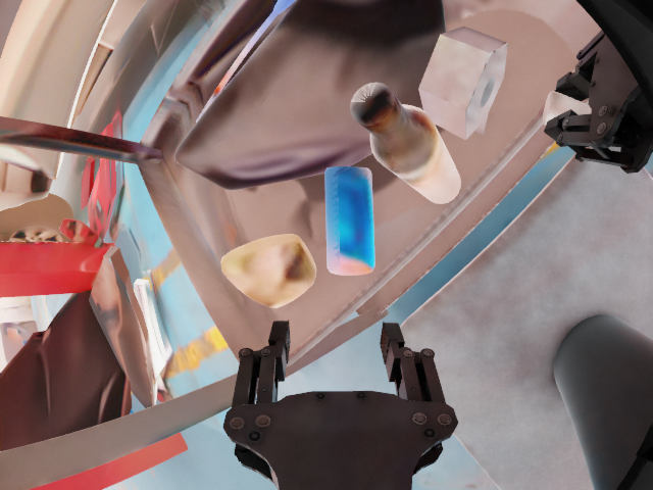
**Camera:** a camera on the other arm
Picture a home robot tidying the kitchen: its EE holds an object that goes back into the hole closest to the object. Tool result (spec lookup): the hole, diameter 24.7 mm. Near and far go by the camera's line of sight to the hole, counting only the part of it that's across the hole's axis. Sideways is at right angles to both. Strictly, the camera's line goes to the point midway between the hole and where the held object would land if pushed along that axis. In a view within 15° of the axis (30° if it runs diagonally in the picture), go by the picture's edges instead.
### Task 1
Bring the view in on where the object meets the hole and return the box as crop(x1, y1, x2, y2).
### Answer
crop(480, 0, 610, 130)
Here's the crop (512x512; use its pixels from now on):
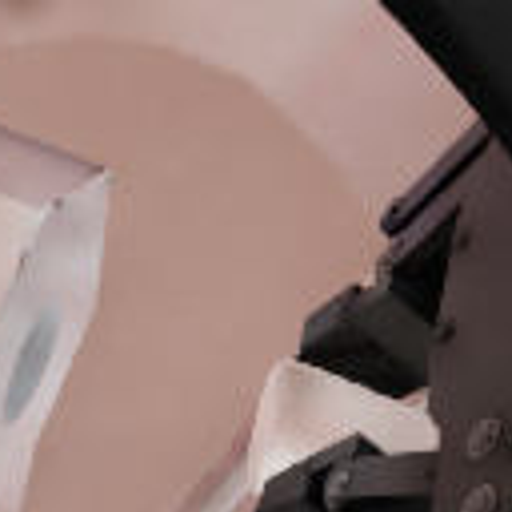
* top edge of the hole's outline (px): [58, 297]
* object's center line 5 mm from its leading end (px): [292, 434]
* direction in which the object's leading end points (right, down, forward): [-0.87, -0.34, 0.36]
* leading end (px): [265, 423]
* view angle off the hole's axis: 77.9 deg
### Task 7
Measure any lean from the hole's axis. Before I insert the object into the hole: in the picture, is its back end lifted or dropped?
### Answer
Lifted
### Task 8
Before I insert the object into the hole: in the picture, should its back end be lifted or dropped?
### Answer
Dropped
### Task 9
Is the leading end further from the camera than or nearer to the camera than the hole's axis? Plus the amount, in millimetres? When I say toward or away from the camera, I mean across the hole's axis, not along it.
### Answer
Unclear from this view: somewhere between 5 mm nearer and 10 mm further. I'd look again from closer, or from another side.
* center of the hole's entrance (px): [33, 361]
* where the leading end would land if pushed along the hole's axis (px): [51, 311]
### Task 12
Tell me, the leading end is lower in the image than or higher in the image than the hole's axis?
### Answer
higher
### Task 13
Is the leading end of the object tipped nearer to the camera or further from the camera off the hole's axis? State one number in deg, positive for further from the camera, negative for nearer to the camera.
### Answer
-11.4
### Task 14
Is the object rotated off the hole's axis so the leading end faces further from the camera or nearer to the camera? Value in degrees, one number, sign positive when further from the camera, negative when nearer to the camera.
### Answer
-11.4
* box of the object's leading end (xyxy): [244, 355, 285, 492]
